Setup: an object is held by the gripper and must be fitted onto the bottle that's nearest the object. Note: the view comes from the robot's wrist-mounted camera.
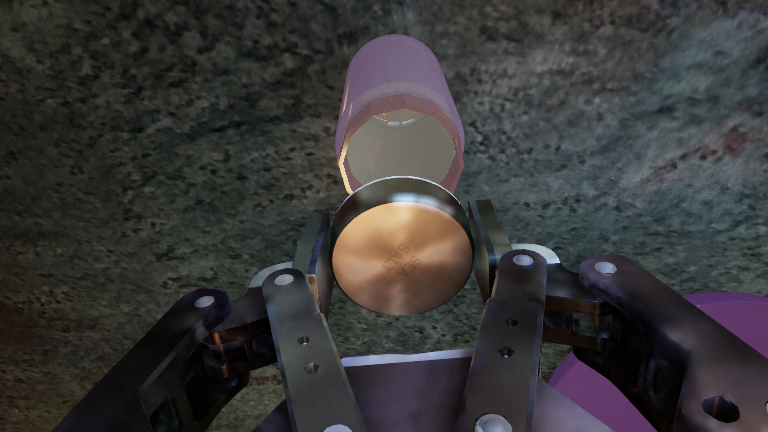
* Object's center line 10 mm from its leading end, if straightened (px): [401, 253]
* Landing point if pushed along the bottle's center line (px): [399, 230]
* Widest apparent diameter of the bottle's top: 124 px
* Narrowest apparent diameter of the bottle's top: 113 px
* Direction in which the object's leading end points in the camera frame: [-0.03, -0.52, 0.85]
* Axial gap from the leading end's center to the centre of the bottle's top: 3.7 mm
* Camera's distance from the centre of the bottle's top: 16.8 cm
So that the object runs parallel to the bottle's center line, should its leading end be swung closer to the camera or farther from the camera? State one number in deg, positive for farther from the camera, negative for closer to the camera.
+2
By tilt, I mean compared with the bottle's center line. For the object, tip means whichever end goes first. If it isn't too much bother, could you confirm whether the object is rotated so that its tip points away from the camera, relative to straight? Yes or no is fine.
No
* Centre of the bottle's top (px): [401, 164]
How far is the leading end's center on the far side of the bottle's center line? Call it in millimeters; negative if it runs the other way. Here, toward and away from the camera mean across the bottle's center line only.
+23.7
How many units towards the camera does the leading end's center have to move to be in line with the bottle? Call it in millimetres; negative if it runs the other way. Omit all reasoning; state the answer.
+23.7
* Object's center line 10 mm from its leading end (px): [401, 254]
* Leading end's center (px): [400, 236]
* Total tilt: 2°
